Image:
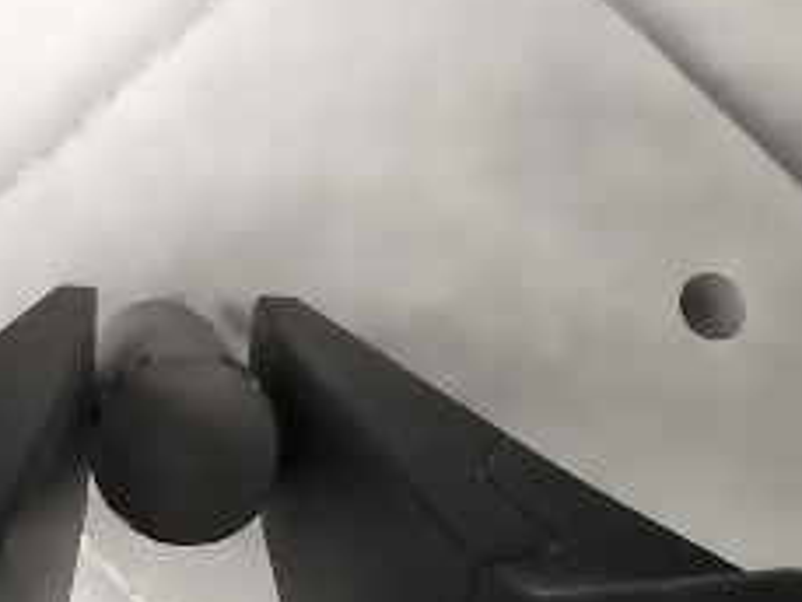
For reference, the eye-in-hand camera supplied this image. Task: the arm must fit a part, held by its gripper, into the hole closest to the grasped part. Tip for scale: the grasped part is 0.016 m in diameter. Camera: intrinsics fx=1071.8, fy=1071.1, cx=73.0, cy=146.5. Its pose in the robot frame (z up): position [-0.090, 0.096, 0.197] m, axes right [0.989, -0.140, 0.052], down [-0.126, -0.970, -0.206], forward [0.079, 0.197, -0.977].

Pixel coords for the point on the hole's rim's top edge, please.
(178, 295)

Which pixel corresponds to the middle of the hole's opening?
(179, 360)

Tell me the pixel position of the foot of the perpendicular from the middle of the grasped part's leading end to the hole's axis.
(182, 360)

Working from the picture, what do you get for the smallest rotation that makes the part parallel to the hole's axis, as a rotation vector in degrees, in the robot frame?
[-8, 6, 0]

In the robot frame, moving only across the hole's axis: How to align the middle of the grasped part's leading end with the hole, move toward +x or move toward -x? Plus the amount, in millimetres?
+x, 3 mm

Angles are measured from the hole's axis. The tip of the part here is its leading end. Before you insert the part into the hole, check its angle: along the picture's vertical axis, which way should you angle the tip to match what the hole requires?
Down

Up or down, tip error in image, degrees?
Up 9°

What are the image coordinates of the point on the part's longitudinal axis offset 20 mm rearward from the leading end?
(165, 388)

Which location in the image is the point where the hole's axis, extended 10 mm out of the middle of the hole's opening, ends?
(191, 359)

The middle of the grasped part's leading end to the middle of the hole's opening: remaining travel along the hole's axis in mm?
Can't tell exactly from nearly end-on: about 0 to 12 mm. A side view would help.

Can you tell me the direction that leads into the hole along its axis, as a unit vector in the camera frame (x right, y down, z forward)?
[-0.05, 0.21, 0.98]

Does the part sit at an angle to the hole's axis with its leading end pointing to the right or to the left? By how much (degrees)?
right, 5°

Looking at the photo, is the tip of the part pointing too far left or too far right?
It's pointing too far right.

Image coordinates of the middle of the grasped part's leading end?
(156, 362)

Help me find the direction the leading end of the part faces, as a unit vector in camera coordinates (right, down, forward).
[0.03, 0.06, 1.00]

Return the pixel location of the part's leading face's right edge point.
(219, 363)

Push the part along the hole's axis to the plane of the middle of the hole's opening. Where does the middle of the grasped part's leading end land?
(153, 362)

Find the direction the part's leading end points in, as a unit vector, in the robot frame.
[0.10, 0.14, -0.99]

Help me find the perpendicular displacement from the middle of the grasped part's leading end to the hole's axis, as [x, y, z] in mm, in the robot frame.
[3.4, -0.2, 0.0]
